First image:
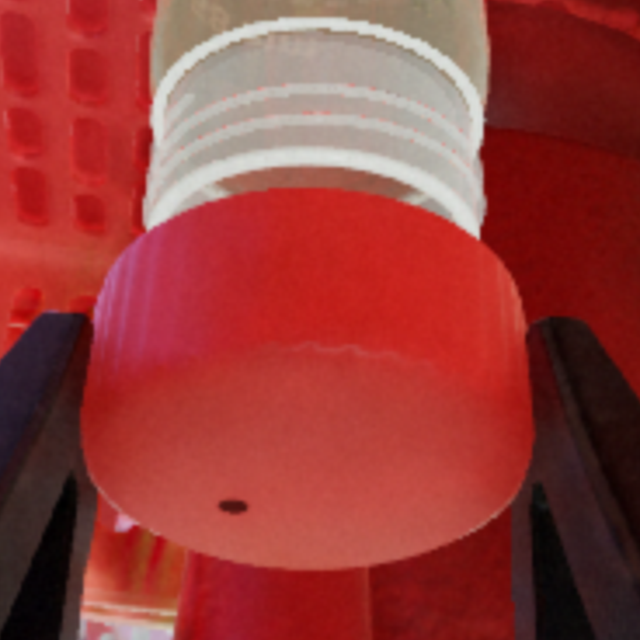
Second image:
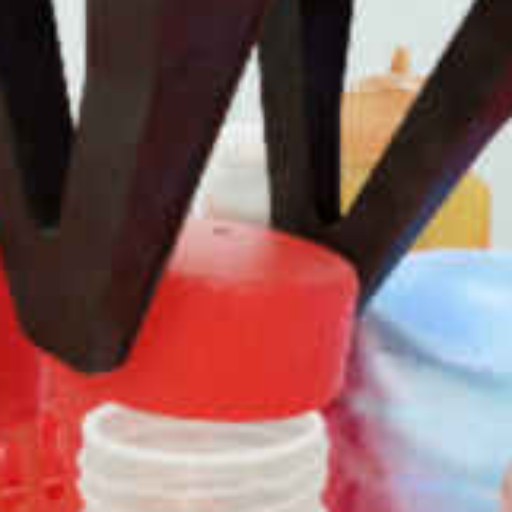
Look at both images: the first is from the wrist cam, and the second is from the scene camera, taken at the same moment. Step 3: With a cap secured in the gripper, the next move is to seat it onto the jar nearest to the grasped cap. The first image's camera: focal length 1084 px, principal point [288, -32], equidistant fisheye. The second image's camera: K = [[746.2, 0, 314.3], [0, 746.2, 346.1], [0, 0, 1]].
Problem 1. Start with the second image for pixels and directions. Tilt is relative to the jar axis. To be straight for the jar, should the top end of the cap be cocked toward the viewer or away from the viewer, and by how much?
Away from the viewer, 9°
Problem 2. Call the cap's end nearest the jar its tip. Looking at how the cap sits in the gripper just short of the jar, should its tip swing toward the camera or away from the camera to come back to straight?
Its tip should swing 9° toward the camera.
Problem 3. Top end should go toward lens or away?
away
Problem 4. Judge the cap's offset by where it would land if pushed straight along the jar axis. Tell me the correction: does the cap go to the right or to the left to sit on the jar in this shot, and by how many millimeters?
To the right, 1.5 millimeters
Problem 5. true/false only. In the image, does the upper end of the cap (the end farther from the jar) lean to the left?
false
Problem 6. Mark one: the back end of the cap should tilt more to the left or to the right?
left
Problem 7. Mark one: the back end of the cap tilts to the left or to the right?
right
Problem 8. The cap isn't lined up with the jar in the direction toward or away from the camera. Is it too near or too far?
Too far
